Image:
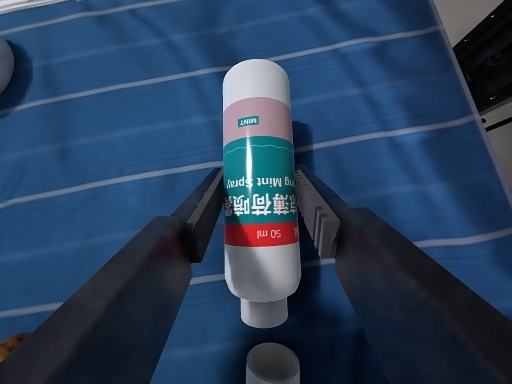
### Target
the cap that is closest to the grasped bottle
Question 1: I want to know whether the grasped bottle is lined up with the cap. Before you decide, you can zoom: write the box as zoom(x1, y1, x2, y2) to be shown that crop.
zoom(90, 74, 400, 384)
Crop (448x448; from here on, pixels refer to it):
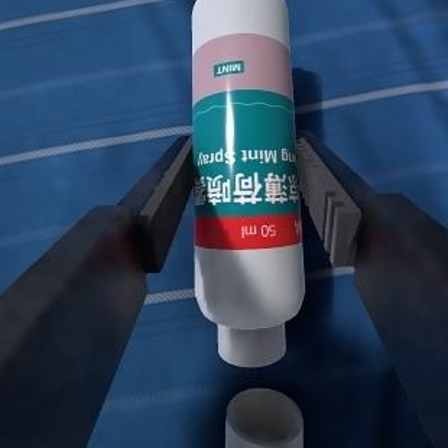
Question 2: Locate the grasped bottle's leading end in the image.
(251, 347)
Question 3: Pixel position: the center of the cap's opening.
(264, 413)
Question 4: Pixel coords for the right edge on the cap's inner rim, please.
(298, 416)
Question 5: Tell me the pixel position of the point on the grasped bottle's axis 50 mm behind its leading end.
(245, 183)
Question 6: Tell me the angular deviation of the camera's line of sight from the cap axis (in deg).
56°
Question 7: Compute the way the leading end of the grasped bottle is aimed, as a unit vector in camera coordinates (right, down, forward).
[0.03, 0.99, -0.13]
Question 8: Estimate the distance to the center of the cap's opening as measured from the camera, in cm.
11.7 cm
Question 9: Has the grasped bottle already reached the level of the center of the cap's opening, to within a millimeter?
no
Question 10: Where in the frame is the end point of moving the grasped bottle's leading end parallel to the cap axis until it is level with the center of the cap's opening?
(249, 435)
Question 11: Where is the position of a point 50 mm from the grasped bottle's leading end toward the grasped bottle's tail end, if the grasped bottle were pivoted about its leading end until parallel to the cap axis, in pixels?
(255, 184)
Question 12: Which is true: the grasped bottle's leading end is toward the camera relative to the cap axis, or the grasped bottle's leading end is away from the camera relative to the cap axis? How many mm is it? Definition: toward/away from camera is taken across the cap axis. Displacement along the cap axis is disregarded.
toward, 9.3 mm
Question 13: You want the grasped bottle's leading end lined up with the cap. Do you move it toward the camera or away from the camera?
away
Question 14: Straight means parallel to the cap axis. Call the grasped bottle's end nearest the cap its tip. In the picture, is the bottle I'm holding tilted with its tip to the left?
No
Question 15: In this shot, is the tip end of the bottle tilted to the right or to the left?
It's tilted to the right.
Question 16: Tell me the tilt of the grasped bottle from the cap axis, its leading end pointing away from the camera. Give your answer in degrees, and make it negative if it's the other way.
1
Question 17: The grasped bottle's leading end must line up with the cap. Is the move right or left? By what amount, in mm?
right, 4.3 mm
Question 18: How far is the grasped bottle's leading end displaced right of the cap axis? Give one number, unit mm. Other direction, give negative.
-4.3
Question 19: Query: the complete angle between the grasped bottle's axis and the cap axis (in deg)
4°
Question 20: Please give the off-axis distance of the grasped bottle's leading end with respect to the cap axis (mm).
10.2 mm
